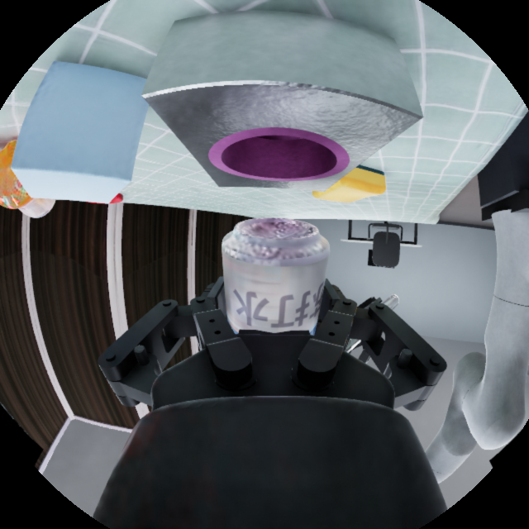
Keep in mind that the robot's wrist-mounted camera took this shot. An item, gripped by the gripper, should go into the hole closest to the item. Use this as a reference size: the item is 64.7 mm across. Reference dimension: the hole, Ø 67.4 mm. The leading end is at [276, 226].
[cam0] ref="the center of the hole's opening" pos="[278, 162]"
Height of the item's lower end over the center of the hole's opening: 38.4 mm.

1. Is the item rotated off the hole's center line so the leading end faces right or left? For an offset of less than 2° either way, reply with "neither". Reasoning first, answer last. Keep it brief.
Leading end at [276, 226]
50 mm back along its center line: [273, 298]
If it were straight, that would be at [273, 309]
The difference has a component of 0.3 px left
At about 1.55 px/mm, that's 0.3 / 1.55 = 0.2 mm
Its rear end leans asin(0.2 / 50) = 0° that way
Answer: neither
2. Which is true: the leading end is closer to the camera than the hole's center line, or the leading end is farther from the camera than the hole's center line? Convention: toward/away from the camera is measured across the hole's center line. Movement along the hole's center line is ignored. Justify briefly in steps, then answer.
Leading end at [276, 226], hole at [278, 162]
Gap along the axis ≈ 38.4 mm
Pushed straight in, it lands at [278, 164]
Its miss has a component of 2.2 px farther from the camera
Scale that way ≈ 0.59 px/mm
Offset = 2.2 / 0.59 = 3.7 mm
Answer: Farther
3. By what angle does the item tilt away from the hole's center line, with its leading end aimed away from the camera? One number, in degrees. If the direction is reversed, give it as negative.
-19
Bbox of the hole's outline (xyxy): [221, 135, 336, 178]
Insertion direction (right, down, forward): [0.04, -0.99, -0.11]
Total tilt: 19°
